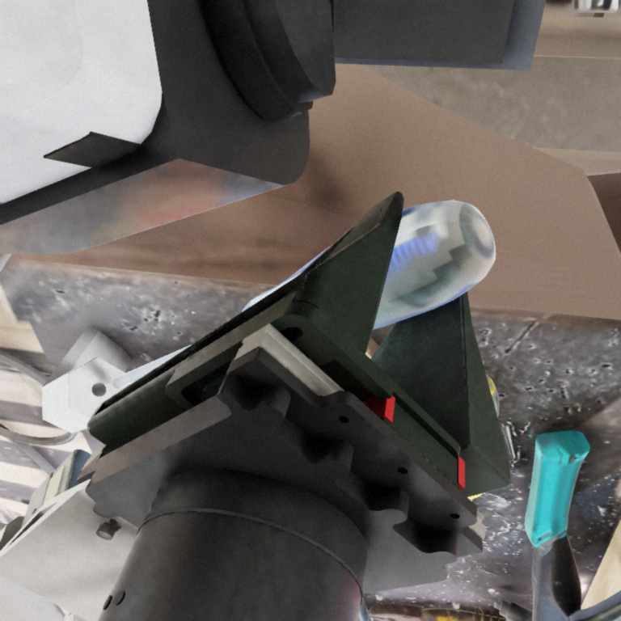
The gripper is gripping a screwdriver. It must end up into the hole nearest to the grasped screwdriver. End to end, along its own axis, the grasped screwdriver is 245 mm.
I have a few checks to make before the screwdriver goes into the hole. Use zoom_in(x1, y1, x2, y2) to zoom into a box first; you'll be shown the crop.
zoom_in(60, 350, 160, 450)
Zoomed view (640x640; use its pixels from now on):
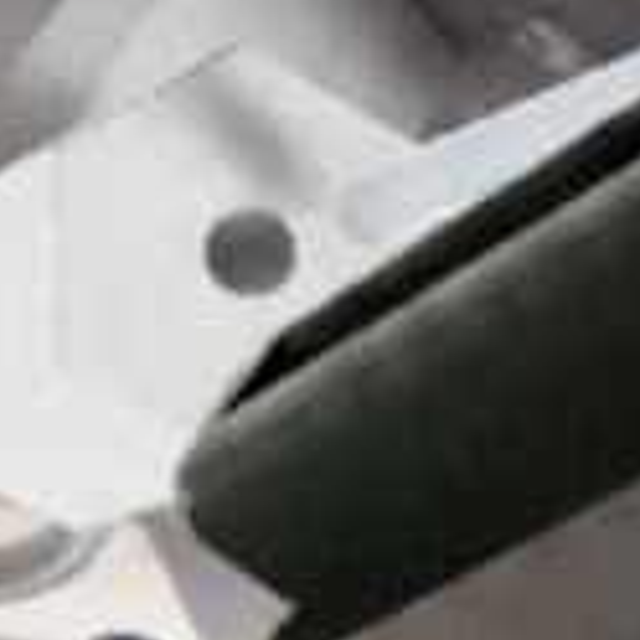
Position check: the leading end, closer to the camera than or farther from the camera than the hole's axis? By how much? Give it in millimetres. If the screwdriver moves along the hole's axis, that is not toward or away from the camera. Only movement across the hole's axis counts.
Farther, 8.7 mm
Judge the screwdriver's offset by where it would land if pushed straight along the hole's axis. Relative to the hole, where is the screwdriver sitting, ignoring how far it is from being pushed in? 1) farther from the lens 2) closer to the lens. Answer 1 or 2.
1
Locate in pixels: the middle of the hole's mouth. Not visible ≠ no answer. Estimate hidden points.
(250, 252)
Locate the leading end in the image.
(363, 211)
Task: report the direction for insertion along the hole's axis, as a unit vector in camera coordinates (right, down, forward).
[-0.68, 0.28, 0.68]
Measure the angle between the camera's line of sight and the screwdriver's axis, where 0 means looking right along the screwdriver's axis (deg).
27 degrees
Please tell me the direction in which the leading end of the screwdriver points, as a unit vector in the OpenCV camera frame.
[-0.68, 0.28, 0.67]
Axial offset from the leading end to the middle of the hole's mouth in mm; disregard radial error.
6.2 mm
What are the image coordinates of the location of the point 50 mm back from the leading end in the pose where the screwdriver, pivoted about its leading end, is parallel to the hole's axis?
(620, 101)
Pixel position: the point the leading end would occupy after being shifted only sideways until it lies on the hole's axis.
(278, 240)
